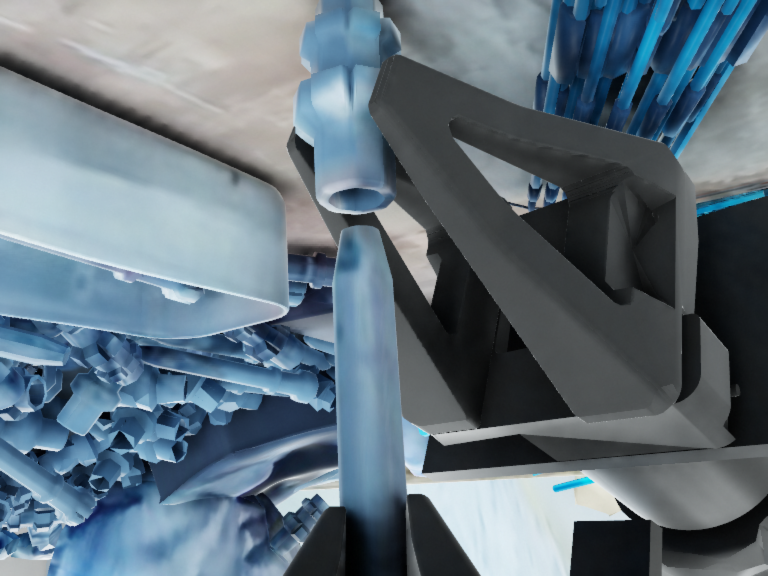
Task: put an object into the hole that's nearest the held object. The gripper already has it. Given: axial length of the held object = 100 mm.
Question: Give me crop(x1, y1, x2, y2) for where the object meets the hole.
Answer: crop(180, 60, 570, 450)
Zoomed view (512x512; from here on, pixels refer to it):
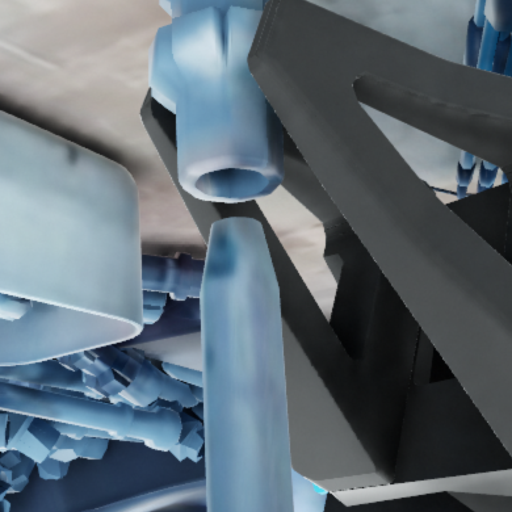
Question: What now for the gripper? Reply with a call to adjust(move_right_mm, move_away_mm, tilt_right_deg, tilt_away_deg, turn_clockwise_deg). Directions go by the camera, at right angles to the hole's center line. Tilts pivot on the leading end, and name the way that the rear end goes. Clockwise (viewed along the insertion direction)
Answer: adjust(-0.3, 7.0, 0, 0, 0)
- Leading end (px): (236, 226)
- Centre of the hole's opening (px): (231, 183)
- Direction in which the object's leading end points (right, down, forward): [-0.06, -0.96, 0.28]
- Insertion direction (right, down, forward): [-0.06, -0.96, 0.28]
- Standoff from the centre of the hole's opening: 0.0093 m
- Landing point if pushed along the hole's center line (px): (232, 162)
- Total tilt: 0°
